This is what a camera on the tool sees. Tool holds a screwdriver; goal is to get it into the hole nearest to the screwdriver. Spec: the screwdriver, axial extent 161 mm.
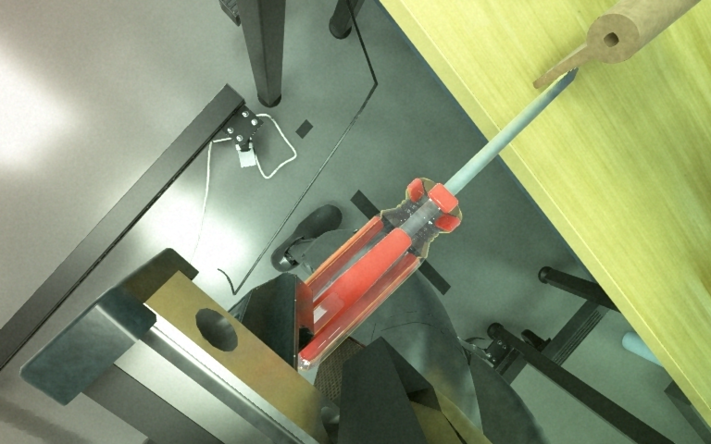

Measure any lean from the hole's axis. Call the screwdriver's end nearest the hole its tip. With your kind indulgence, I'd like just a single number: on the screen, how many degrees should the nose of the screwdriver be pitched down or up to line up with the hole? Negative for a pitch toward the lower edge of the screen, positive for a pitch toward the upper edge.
-5°
